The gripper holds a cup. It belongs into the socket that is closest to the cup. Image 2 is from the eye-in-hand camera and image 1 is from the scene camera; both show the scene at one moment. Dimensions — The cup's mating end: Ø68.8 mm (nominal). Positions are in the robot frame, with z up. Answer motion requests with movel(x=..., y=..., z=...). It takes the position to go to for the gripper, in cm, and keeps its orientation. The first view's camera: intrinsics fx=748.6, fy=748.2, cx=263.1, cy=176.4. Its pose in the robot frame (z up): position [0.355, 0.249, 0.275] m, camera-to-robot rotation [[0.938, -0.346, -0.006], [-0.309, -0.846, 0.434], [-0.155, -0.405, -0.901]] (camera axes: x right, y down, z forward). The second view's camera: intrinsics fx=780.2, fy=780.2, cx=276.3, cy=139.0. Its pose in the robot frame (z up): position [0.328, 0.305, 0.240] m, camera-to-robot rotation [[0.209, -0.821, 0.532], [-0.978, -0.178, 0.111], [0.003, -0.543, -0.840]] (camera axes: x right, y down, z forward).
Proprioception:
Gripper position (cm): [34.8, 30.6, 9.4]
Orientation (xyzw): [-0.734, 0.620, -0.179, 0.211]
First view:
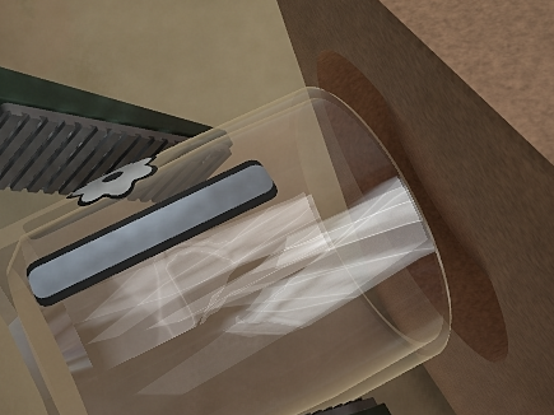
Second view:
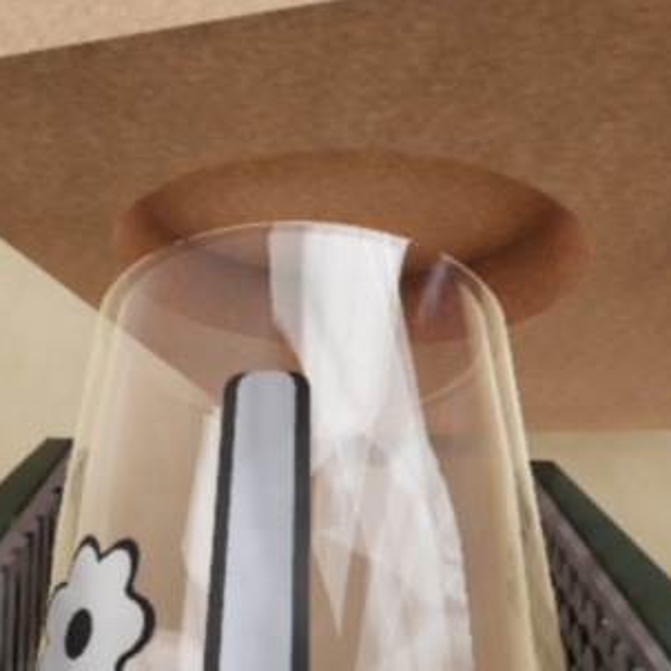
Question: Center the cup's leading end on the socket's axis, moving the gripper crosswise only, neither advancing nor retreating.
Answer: movel(x=34.9, y=30.0, z=10.9)
